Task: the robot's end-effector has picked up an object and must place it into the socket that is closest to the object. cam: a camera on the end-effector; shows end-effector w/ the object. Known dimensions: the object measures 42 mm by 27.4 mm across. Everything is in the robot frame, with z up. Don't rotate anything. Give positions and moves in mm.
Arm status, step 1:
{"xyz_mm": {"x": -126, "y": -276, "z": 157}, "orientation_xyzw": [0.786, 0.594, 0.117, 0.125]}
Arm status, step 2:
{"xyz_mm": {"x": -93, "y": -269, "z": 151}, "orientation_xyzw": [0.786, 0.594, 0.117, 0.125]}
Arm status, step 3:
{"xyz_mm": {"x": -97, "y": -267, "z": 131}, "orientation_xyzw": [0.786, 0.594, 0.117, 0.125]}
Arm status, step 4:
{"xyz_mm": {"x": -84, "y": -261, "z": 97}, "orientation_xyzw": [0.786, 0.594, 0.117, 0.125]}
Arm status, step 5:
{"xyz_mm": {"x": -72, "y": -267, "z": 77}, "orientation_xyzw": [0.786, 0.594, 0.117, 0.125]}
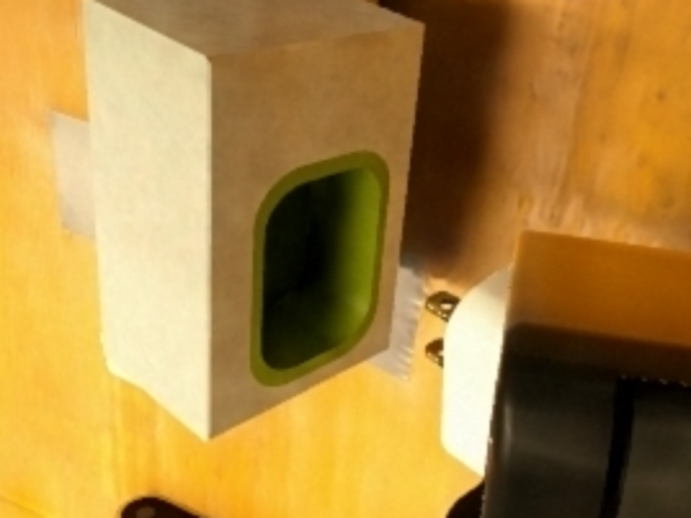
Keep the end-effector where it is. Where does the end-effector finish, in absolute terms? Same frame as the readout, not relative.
{"x": -72, "y": -267, "z": 77}
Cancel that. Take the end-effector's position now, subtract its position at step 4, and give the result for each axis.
{"x": 12, "y": -6, "z": -20}
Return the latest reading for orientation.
[0.786, 0.594, 0.117, 0.125]
